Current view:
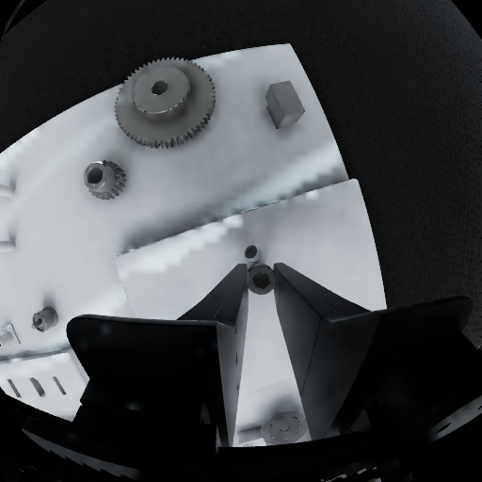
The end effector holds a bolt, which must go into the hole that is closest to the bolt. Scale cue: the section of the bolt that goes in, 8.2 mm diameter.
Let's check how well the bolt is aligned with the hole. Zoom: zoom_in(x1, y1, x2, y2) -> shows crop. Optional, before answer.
zoom_in(210, 220, 310, 320)
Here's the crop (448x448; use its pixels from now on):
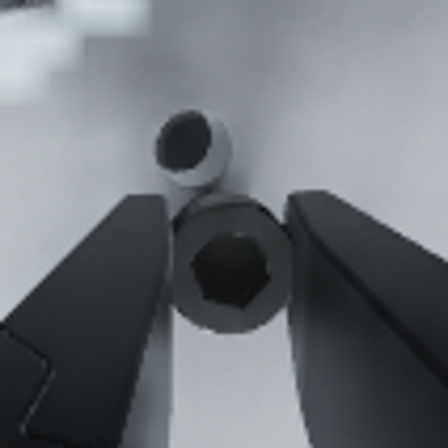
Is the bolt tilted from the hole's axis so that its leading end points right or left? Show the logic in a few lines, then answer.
Leading end at [210, 226]
20 mm back along its center line: [224, 254]
If it were straight, that would be at [242, 259]
The difference has a component of 18.2 px left
At about 9.73 px/mm, that's 18.2 / 9.73 = 1.9 mm
Its tail end leans asin(1.9 / 20) = 5° that way, so its leading end points right
So: right
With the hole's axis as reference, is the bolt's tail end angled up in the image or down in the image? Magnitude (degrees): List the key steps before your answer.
Leading end at [210, 226]
20 mm back along its center line: [224, 254]
If it were straight, that would be at [242, 259]
The difference has a component of 5.1 px up in the image
At about 9.68 px/mm, that's 5.1 / 9.68 = 0.5 mm
Its tail end leans asin(0.5 / 20) = 1° that way, so its leading end points down in the image
So: up, 1°
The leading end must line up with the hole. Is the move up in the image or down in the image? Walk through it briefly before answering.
Leading end at [210, 226], hole at [193, 148]
Gap along the axis ≈ 0.8 mm
Pushed straight in, it lands at [209, 225]
Its miss has a component of 77.5 px down in the image
Scale that way ≈ 8.34 px/mm
Offset = 77.5 / 8.34 = 9.3 mm
So: up
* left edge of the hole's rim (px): [155, 148]
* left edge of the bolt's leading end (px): [175, 226]
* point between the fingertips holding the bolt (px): [213, 243]
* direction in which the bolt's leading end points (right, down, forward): [0.00, -0.02, 1.00]
